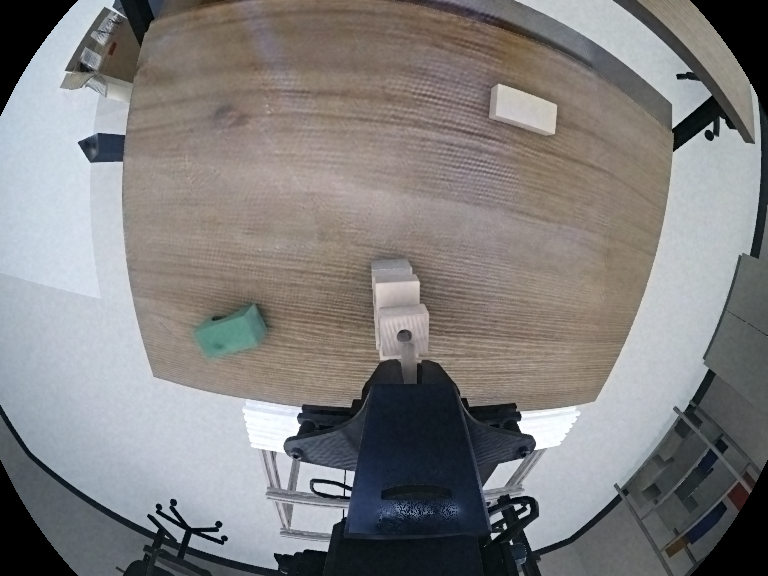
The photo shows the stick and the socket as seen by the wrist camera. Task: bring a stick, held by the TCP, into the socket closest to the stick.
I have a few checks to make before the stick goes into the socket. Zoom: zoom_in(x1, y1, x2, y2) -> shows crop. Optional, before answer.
zoom_in(370, 320, 470, 420)
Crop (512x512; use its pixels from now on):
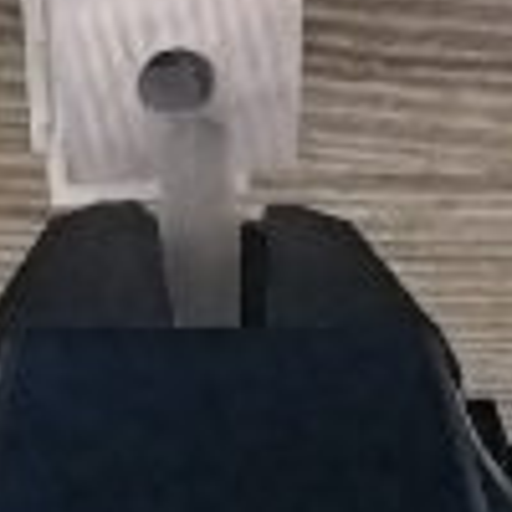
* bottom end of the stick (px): [196, 145]
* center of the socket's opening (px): [176, 84]
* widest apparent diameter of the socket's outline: 78 px
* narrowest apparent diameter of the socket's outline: 66 px
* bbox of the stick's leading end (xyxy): [160, 114, 233, 175]
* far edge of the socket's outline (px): [185, 116]
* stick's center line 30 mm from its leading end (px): [201, 295]
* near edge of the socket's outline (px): [167, 51]
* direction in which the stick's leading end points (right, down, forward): [0.06, -0.36, 0.93]
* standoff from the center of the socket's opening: 1.2 mm
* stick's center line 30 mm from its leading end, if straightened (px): [235, 291]
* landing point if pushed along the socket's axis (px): [195, 140]
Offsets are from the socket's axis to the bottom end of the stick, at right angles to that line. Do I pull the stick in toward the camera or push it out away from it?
Pull it in toward the camera, 8.8 mm.
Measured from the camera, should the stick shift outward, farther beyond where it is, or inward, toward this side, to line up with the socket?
Inward
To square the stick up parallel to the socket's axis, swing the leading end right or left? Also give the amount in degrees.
left, 7 degrees
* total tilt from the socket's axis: 7 degrees
